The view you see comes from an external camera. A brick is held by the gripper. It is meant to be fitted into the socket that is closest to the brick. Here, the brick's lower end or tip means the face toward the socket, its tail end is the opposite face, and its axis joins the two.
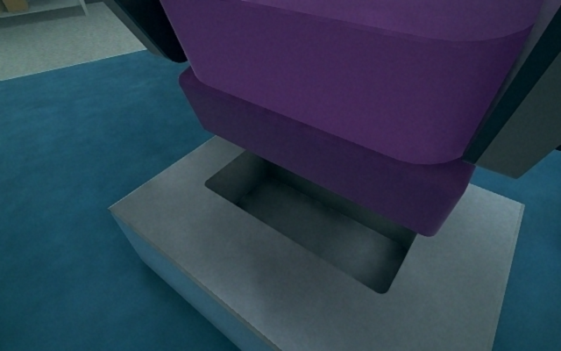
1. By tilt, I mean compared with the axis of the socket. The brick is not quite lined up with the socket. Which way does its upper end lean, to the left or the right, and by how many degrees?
To the left, 6°

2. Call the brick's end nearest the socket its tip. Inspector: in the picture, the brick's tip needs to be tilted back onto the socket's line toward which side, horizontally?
Left

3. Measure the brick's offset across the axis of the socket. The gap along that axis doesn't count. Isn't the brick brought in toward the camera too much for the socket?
Yes

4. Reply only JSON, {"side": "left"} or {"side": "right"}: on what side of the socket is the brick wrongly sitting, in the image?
{"side": "right"}

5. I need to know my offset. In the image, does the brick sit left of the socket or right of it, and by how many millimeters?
Right of it, 3.6 mm

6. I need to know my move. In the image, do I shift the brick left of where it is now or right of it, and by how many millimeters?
Left of it, 3.6 mm

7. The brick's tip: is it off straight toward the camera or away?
Away, by 13°.
